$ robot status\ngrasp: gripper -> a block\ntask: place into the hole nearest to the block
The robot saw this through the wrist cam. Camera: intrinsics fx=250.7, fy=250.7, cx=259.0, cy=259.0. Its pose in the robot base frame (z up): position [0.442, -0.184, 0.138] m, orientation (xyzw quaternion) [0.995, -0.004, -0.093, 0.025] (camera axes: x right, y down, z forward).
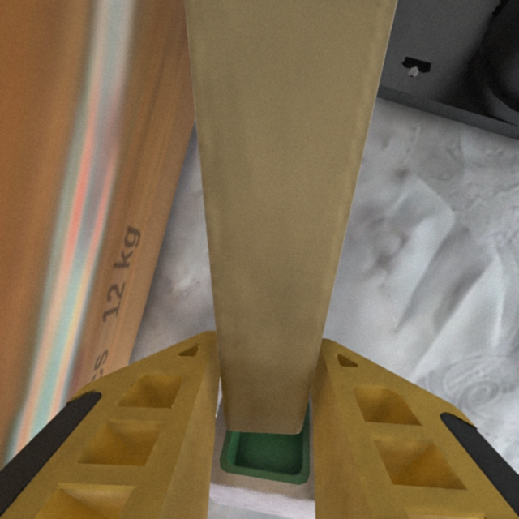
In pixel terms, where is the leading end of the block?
(263, 400)
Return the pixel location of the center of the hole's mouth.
(267, 429)
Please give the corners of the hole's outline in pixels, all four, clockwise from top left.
(240, 393), (303, 400), (302, 476), (225, 464)
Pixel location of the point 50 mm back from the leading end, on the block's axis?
(269, 294)
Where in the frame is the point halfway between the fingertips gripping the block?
(266, 347)
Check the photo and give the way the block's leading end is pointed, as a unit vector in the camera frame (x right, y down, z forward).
[-0.02, 0.85, 0.52]
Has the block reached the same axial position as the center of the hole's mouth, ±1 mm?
no
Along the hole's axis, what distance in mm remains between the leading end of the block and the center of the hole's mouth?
18.6 mm
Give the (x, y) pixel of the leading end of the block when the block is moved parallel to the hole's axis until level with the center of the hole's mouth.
(268, 423)
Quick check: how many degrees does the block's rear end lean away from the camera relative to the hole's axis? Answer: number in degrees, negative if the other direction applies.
+1
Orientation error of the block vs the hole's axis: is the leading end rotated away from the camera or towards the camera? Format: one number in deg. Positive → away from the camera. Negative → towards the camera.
-1
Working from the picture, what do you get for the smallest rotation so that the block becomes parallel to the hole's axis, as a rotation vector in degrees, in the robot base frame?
[4, -4, 6]
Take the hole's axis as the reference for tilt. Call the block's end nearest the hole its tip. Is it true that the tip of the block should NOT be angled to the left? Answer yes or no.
yes
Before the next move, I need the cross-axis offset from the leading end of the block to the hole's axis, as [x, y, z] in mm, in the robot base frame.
[0.0, -1.2, 2.0]
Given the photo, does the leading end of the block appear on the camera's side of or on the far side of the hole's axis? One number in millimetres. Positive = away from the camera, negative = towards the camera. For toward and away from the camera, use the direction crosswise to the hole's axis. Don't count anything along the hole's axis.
+2.2
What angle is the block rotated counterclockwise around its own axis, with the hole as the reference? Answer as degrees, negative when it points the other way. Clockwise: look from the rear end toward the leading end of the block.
+7
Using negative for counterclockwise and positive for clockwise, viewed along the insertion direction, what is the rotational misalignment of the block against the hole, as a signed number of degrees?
-7°
